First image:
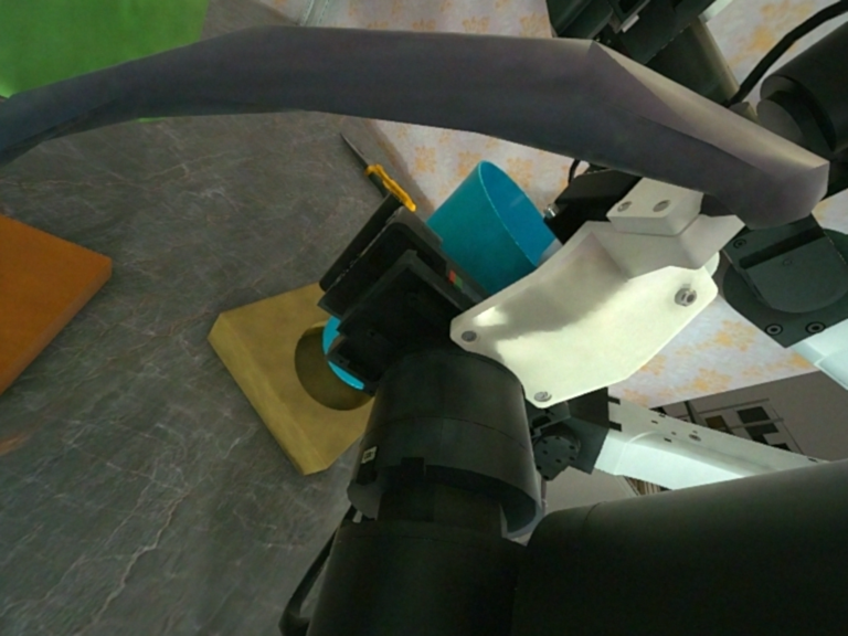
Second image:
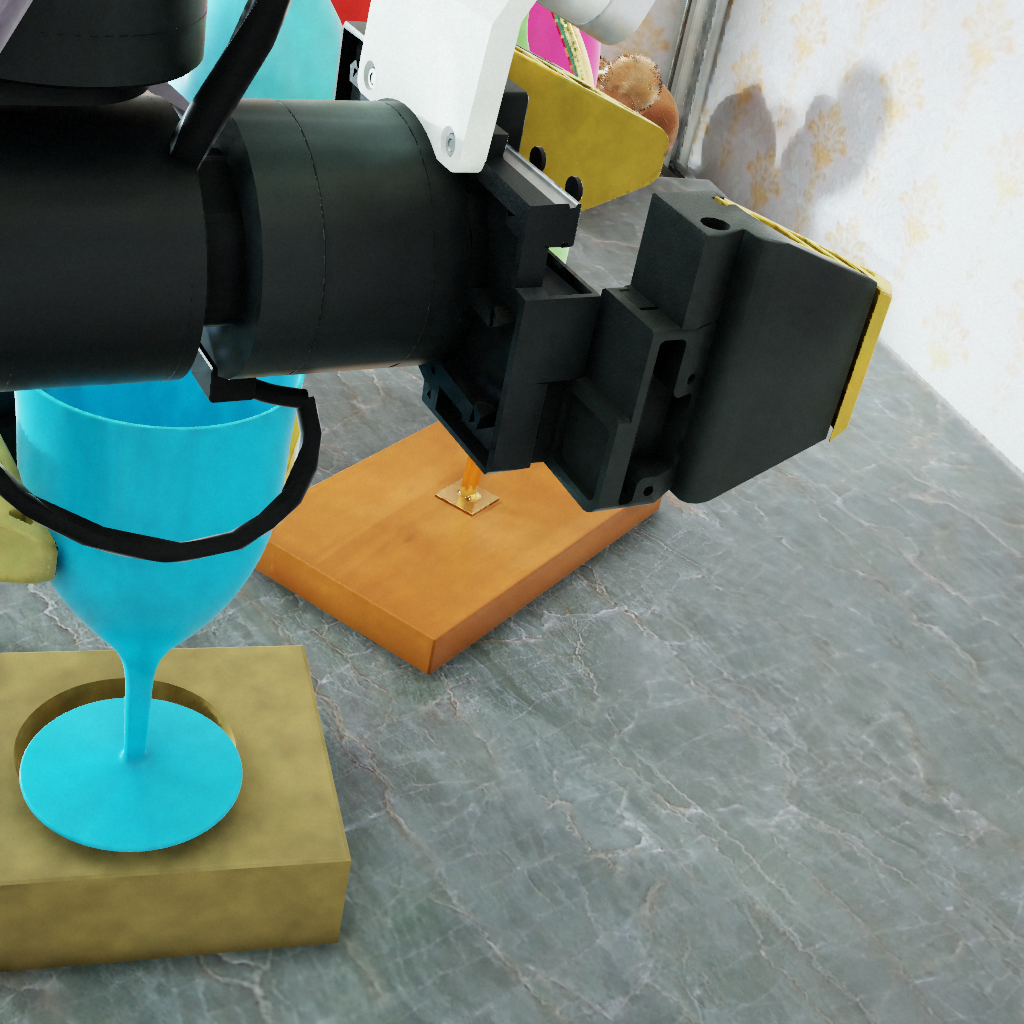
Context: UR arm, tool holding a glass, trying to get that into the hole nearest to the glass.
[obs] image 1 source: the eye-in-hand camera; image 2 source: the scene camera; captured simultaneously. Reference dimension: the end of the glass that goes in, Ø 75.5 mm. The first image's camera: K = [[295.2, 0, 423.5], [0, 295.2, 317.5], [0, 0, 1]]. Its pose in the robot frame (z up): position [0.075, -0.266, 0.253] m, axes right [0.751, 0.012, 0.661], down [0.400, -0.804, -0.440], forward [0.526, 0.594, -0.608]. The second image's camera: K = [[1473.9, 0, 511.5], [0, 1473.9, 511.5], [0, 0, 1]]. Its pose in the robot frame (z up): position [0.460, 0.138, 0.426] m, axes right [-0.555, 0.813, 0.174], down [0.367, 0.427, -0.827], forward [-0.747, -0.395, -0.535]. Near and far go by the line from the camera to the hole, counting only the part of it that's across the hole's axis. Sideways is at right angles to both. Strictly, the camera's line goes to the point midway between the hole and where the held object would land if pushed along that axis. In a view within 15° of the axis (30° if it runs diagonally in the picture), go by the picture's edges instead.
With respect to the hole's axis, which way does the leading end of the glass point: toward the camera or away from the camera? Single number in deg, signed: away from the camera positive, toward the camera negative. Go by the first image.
0

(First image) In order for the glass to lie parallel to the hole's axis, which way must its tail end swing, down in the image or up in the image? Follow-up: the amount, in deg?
Down, 1°

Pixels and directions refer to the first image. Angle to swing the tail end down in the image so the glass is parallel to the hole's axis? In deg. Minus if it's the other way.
+1

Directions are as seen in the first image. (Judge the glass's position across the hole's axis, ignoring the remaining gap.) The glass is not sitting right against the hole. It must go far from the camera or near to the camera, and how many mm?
Near to the camera, by 21.2 mm.

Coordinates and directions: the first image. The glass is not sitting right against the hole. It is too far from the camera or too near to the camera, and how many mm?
Too far from the camera, by 21.2 mm.
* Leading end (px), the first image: (364, 347)
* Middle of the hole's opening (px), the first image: (342, 362)
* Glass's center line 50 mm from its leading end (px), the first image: (399, 321)
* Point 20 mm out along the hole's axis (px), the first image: (354, 353)
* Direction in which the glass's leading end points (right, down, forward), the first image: [-0.66, 0.45, 0.60]
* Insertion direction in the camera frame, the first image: [-0.66, 0.44, 0.61]
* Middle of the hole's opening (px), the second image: (127, 748)
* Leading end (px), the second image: (133, 772)
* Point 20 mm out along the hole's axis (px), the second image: (128, 706)
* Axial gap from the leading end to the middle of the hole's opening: 8.4 mm
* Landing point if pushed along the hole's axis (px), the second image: (132, 789)
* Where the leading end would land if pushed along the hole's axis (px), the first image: (359, 350)
